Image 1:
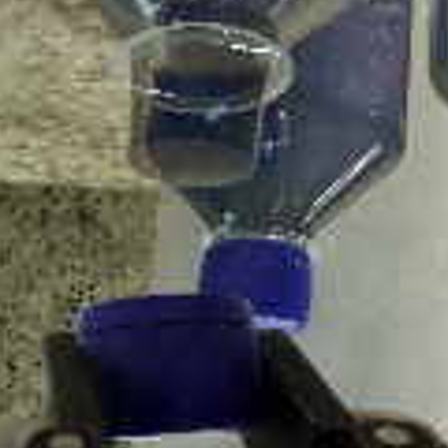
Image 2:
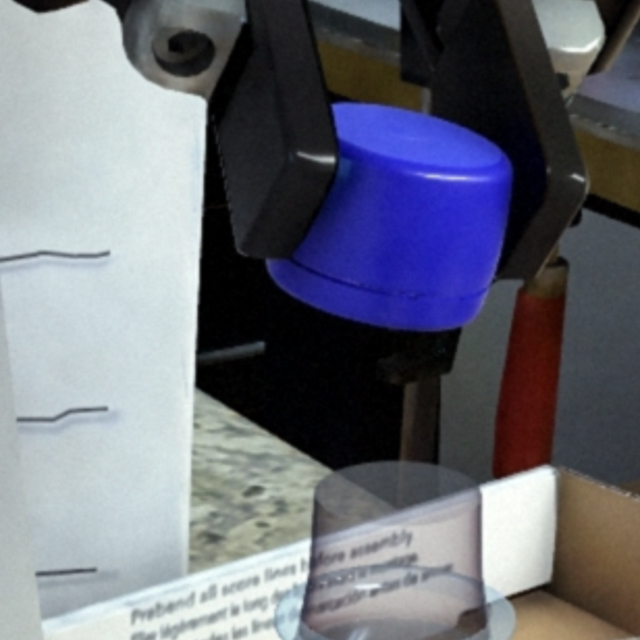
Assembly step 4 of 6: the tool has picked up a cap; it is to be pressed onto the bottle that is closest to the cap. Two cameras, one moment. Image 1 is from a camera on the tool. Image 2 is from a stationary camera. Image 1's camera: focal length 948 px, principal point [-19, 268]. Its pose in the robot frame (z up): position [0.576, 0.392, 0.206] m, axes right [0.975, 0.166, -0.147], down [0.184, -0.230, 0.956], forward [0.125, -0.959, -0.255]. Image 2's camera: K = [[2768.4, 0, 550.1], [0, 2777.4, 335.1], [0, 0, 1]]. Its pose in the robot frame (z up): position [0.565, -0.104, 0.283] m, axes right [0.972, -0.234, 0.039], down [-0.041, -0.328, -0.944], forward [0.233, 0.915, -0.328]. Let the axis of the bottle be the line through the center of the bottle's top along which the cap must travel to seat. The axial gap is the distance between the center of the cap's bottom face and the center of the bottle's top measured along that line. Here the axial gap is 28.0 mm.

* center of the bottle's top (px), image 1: [190, 164]
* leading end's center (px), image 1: [162, 307]
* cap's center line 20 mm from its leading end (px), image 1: [171, 425]
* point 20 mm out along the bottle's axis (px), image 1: [180, 269]
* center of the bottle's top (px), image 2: [398, 492]
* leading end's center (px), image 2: [372, 290]
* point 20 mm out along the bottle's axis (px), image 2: [401, 352]
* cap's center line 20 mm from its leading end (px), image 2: [405, 148]
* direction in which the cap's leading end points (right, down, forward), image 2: [-0.23, 0.92, 0.31]
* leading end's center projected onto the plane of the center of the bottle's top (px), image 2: [368, 485]
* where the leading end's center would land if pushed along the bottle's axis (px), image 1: [177, 155]
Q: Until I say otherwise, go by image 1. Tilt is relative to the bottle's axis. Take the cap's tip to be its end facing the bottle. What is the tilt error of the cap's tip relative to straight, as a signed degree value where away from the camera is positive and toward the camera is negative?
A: -5.6°
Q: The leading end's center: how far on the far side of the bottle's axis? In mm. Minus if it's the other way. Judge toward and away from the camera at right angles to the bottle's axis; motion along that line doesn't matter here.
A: -4
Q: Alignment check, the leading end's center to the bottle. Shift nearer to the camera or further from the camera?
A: further
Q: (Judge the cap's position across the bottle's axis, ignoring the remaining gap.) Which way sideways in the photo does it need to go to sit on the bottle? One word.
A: right
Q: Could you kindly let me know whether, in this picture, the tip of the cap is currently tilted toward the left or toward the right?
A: The tip is tilted toward the left.
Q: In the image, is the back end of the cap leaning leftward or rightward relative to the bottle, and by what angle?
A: Rightward, 9.8°
